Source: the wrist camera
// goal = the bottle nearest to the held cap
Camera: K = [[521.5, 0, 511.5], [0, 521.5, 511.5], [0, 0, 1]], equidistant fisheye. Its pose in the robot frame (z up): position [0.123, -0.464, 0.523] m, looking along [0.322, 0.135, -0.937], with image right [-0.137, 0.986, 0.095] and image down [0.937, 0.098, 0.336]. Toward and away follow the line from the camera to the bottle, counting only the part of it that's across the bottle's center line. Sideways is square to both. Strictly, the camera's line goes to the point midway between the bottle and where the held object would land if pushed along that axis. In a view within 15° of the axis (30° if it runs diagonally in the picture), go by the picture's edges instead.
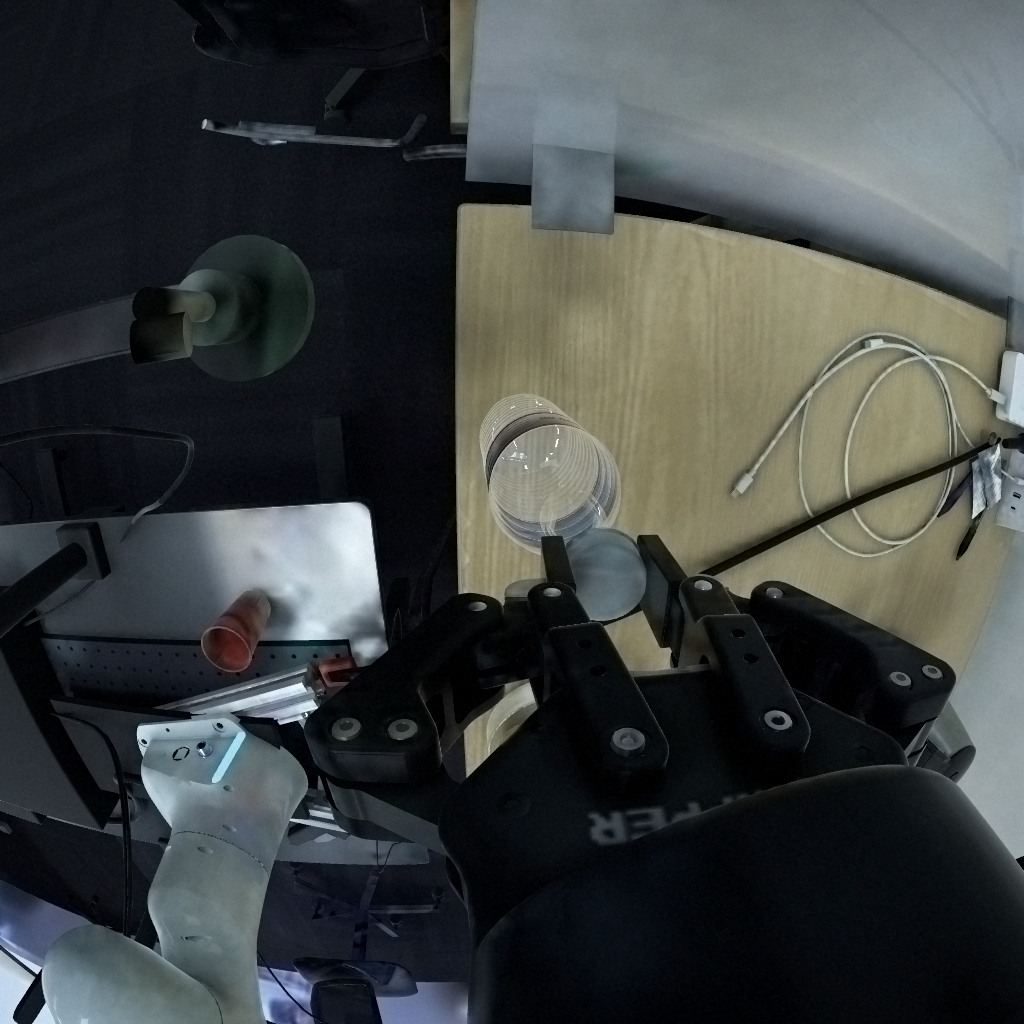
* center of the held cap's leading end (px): x=599, y=568
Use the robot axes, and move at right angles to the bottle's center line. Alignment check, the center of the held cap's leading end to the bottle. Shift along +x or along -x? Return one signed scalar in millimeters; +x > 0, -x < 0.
-0.2
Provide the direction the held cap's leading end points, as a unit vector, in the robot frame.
[-0.01, 0.09, -1.00]
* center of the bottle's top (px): x=576, y=527
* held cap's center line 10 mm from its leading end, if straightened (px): x=607, y=582
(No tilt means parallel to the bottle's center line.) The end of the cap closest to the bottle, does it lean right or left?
It leans right.
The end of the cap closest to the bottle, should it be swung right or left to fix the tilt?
It should be swung left.
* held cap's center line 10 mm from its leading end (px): x=605, y=582
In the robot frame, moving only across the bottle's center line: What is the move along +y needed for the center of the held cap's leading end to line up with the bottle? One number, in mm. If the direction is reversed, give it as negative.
-0.2
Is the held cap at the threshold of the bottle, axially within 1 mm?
no
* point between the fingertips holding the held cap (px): x=597, y=562
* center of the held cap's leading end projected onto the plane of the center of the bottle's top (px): x=577, y=528
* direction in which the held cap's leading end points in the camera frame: [-0.01, -0.34, 0.94]
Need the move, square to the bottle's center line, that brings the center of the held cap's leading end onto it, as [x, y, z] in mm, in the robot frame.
[-0.2, -0.2, 0.0]
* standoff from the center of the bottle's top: 36.0 mm
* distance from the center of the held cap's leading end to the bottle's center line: 0.3 mm
